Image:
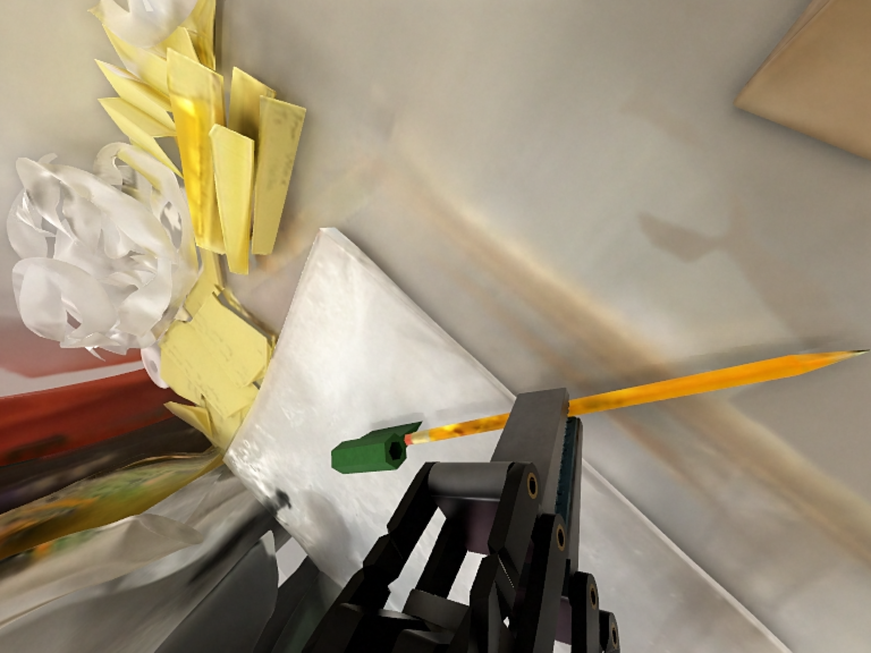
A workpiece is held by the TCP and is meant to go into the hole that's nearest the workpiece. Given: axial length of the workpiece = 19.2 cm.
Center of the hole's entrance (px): (395, 450)
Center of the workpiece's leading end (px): (406, 440)
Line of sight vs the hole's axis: 45.3°
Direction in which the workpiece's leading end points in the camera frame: [-0.83, 0.32, 0.45]
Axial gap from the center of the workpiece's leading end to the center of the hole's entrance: 10 mm
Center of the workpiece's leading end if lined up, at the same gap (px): (407, 449)
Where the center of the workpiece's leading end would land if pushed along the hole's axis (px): (395, 441)
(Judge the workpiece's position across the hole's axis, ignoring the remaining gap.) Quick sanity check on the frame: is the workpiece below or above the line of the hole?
Above
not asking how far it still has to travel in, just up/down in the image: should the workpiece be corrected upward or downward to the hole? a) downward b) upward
a
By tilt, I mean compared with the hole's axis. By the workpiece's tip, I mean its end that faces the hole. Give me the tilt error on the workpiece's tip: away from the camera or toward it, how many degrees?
Toward the camera, 5.7°
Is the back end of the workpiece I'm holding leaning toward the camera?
No.
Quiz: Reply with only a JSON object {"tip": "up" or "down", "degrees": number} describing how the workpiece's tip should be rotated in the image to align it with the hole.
{"tip": "up", "degrees": 1.9}
